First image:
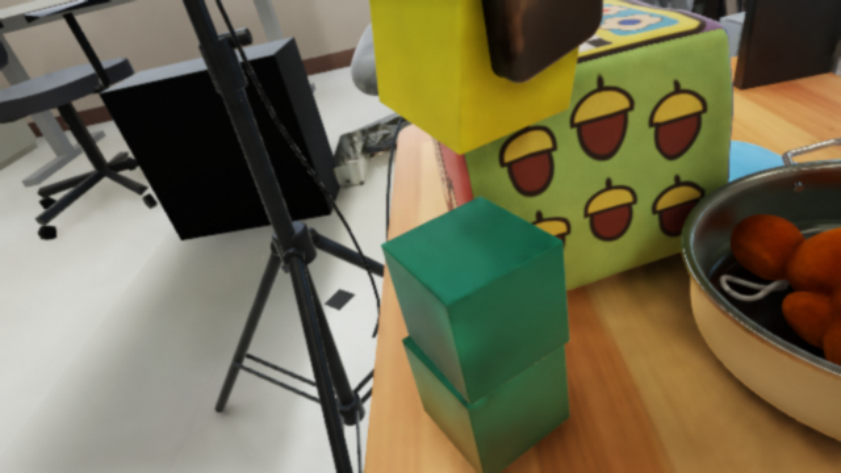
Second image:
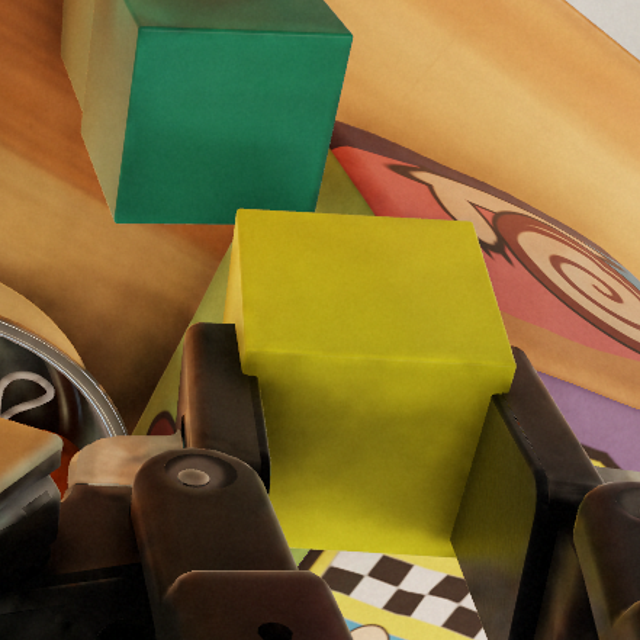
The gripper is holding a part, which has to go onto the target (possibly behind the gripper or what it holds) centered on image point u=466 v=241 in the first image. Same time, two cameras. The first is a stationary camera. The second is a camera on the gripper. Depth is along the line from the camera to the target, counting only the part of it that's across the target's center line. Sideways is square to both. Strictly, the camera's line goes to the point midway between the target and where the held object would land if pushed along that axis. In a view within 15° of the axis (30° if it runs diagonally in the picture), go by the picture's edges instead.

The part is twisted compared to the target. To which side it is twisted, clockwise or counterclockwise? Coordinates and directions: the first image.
Counterclockwise
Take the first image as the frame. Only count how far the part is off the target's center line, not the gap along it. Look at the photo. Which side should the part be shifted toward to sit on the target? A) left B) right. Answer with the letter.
A
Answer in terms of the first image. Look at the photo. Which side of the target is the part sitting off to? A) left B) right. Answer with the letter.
B
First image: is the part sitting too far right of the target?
yes
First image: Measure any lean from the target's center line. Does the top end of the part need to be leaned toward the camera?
No
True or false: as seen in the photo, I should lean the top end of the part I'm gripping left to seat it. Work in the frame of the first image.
True
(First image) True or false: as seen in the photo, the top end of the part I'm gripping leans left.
False
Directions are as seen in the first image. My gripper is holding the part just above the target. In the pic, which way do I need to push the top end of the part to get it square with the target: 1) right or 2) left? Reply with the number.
2
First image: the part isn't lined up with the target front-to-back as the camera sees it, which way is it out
back, away from the camera
